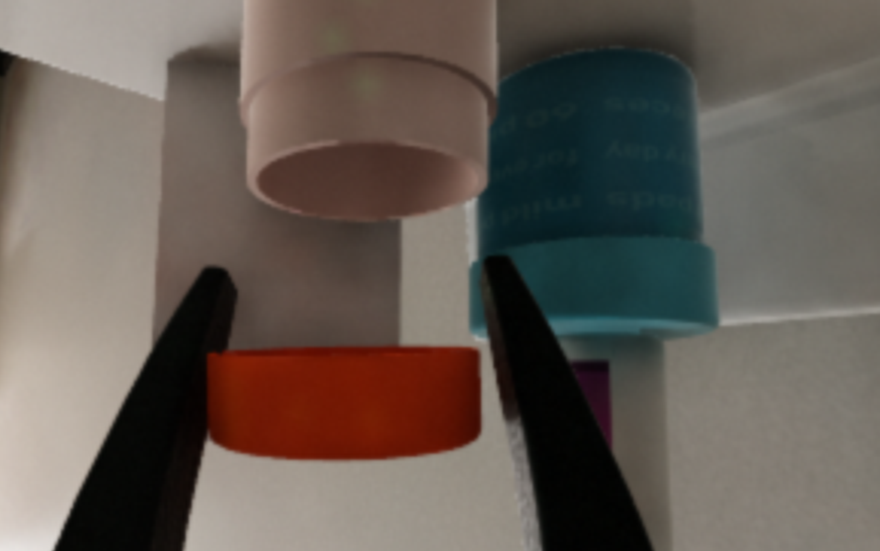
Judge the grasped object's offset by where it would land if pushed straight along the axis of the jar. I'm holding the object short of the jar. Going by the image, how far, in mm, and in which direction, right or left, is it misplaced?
4.4 mm, left
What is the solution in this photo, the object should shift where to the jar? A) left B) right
B
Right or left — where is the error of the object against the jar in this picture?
Left
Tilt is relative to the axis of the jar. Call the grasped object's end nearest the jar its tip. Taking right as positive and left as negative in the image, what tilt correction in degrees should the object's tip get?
2.1°
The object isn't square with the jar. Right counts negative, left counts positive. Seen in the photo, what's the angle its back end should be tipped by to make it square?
2.1°
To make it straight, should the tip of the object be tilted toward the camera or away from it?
The tip should be tilted 7.0° away from the camera.
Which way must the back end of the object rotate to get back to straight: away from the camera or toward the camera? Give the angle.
Toward the camera, 7.0°
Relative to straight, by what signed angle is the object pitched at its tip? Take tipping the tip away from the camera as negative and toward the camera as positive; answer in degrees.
+7.0°
